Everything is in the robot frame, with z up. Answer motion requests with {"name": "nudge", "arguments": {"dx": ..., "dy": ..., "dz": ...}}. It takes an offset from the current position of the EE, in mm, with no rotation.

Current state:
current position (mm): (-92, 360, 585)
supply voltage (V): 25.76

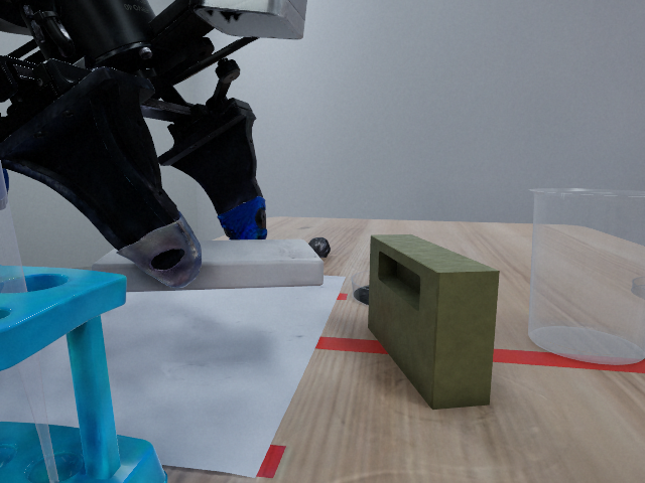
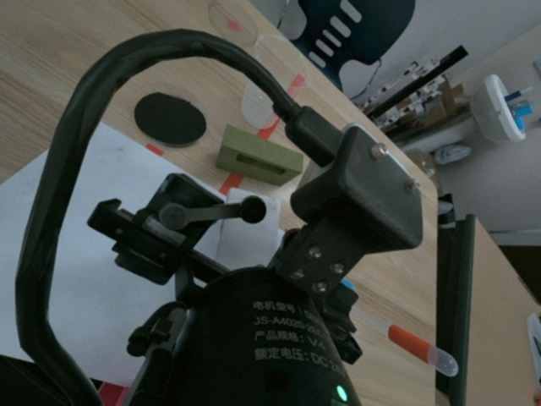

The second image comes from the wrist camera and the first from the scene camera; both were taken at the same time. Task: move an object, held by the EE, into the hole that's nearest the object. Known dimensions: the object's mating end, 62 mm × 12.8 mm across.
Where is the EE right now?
(-92, 360, 585)
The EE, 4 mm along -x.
{"name": "nudge", "arguments": {"dx": -4, "dy": 0, "dz": 0}}
